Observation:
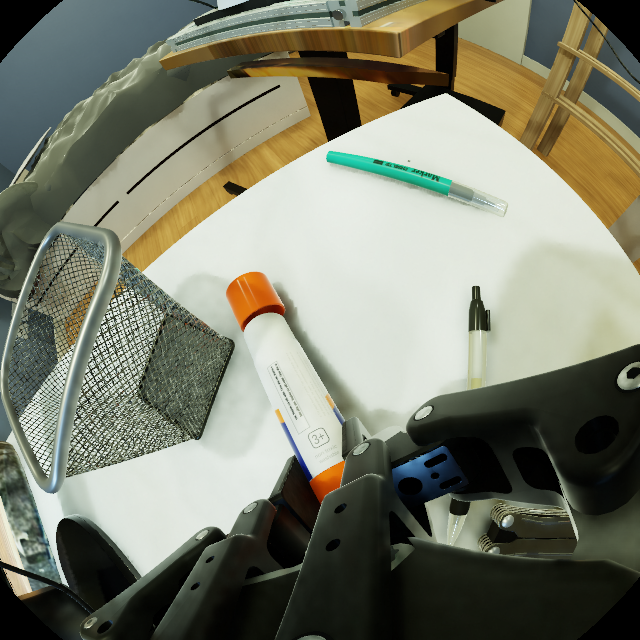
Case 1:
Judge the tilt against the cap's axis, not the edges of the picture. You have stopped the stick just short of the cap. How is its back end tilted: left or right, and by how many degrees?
Left, 2°

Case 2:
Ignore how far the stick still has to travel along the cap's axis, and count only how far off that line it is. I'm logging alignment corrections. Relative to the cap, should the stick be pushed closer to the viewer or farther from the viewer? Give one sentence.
It should be pushed closer to the viewer.

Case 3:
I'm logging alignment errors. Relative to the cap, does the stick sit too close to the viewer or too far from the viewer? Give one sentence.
It sits too far from the viewer.

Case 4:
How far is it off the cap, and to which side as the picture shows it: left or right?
1.9 mm to the left

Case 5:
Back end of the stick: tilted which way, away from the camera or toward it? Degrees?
Toward the camera, 17°
